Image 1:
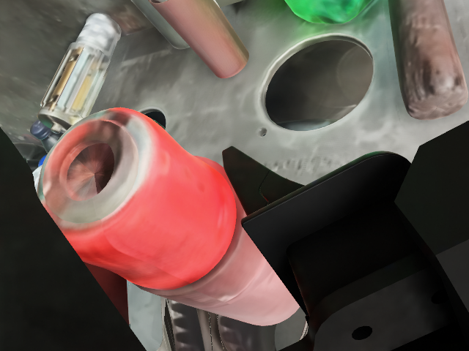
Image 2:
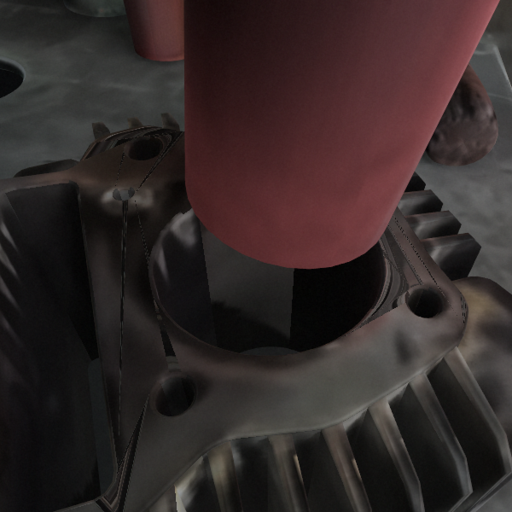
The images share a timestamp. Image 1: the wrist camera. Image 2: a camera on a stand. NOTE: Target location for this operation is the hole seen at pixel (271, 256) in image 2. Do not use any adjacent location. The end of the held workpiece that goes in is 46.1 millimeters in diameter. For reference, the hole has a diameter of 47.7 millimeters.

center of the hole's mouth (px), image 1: (260,313)
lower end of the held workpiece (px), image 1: (263,277)
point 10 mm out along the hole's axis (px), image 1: (251,309)
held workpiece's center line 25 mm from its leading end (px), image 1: (247,267)
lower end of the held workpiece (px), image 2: (291,187)
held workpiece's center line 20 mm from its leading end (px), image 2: (309,112)
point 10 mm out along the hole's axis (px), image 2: (271,221)
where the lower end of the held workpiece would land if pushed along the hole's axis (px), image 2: (291,206)
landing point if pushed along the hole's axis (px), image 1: (268,280)

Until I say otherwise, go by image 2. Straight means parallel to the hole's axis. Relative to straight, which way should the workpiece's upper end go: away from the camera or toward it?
Its upper end should go away from the camera.

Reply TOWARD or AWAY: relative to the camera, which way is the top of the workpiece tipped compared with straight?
TOWARD

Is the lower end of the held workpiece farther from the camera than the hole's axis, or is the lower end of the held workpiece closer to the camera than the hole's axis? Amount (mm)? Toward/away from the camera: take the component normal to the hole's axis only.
16 mm farther

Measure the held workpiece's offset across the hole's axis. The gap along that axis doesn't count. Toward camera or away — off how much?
16 mm away from the camera.

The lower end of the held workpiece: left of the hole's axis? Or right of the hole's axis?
right

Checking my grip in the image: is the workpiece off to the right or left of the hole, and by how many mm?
Right, 4 mm
